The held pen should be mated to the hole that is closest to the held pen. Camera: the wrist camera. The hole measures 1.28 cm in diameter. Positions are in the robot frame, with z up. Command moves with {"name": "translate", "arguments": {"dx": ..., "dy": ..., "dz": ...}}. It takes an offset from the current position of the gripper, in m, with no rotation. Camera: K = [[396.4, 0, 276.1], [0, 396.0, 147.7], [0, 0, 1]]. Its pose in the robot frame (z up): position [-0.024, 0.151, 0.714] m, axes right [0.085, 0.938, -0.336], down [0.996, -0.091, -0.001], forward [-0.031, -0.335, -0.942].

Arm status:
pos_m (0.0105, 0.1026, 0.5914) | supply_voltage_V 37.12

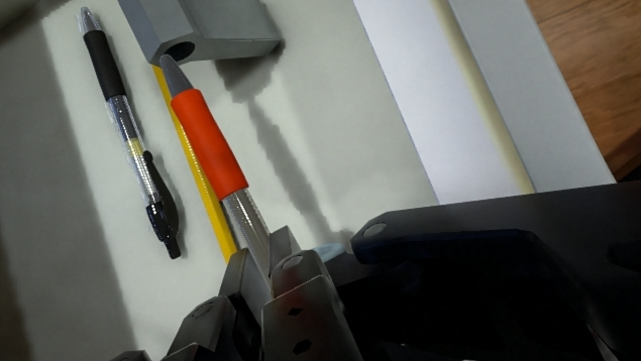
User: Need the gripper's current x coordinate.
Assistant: 0.0105 m
